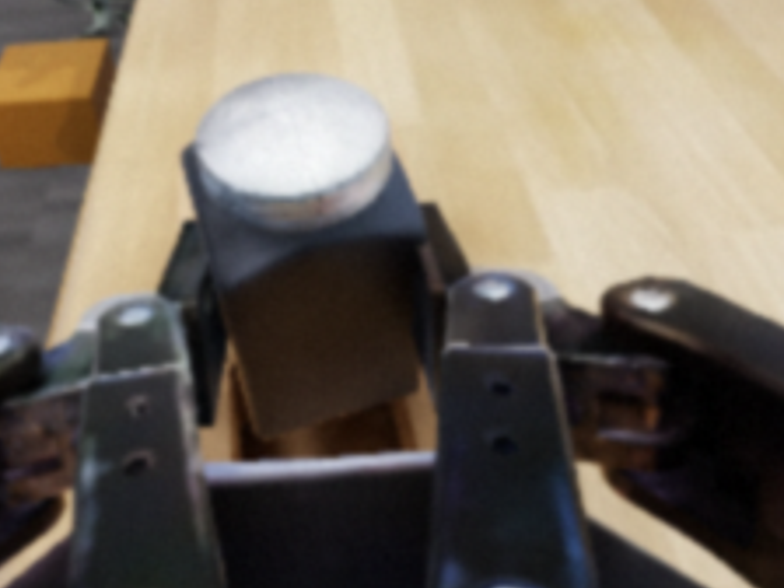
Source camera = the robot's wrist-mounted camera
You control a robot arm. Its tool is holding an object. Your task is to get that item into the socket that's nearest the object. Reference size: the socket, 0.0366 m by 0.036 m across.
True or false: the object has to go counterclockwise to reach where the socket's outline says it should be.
False.
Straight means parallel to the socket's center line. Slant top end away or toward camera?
away
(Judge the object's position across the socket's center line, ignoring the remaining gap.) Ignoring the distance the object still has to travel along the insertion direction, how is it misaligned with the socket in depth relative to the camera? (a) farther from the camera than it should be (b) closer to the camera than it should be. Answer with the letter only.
a
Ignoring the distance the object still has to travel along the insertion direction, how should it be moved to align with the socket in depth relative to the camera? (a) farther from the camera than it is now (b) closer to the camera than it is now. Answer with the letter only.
b
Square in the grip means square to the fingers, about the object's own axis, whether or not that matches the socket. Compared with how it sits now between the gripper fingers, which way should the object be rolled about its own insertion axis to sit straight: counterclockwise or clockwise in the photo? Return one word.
clockwise
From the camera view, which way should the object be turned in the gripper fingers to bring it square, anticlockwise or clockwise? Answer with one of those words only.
clockwise
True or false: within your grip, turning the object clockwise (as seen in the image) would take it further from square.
False
